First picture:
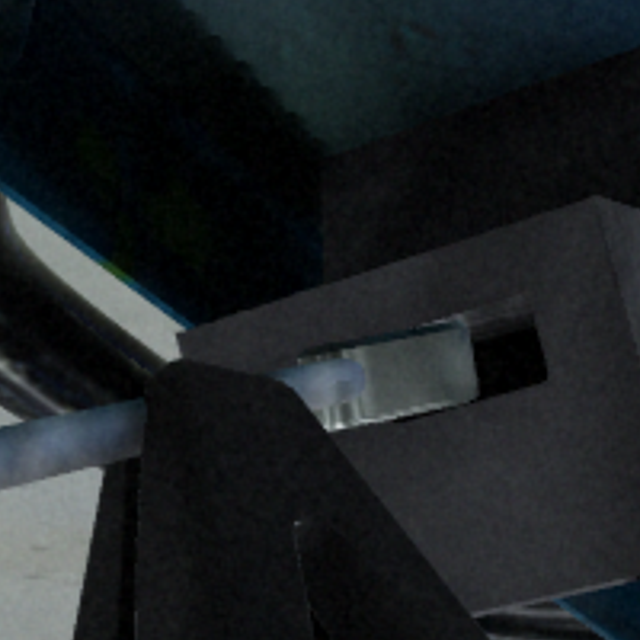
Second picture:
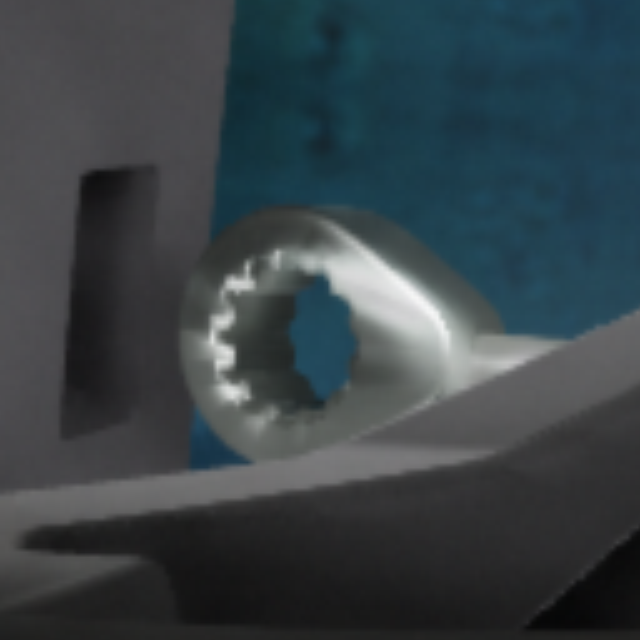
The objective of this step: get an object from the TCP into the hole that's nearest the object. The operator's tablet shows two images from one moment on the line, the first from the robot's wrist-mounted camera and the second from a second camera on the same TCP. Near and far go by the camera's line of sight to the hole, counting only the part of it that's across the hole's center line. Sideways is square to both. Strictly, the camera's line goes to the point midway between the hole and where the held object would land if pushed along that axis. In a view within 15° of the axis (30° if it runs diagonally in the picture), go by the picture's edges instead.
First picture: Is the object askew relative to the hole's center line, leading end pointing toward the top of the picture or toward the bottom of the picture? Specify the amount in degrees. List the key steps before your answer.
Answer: Leading end at x=428, y=364
50 mm back along its center line: x=121, y=435
If it were straight, that would be at x=177, y=369
The difference has a component of 65.7 px toward the bottom of the picture
At about 13.26 px/mm, that's 65.7 / 13.26 = 5.0 mm
Its tail end leans asin(5.0 / 50) = 6° that way, so its leading end points toward the top of the picture
Answer: 6° up
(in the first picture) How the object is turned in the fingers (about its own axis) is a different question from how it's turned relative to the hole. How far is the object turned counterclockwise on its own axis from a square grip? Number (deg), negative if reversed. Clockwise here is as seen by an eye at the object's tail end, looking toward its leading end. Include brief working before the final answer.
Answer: Across its leading end, its midline runs from x=421, y=326 to x=435, y=402
Square in the fingers, that would run from x=410, y=331 to x=447, y=398
So it's rolled about 20° clockwise
Answer: -20
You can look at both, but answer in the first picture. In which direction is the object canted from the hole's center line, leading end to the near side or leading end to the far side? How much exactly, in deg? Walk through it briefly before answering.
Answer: If it were straight, the object would be seen about 22° from end-on
It's seen about 29° from end-on
Its tail end leans 29 - 22 = 7° to the far side, so its leading end points to the near side
Answer: 7° to the near side
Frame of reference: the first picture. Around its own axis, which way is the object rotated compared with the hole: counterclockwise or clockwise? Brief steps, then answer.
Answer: Across its leading end, its midline runs from x=421, y=326 to x=435, y=402
Matched to the hole, that would run from x=418, y=327 to x=439, y=401
So it's rolled about 7° clockwise
Answer: Clockwise
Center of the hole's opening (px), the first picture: x=458, y=360
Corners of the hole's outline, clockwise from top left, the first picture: x=371, y=341, x=526, y=292, x=550, y=380, x=393, y=425
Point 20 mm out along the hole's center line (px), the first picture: x=384, y=361
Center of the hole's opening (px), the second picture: x=110, y=300
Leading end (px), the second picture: x=209, y=325
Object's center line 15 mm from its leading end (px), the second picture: x=404, y=346
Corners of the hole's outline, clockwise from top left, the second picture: x=80, y=172, x=161, y=162, x=138, y=418, x=58, y=443
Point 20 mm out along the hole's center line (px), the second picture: x=365, y=365
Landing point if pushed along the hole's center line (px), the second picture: x=107, y=298
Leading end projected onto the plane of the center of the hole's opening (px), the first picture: x=457, y=363
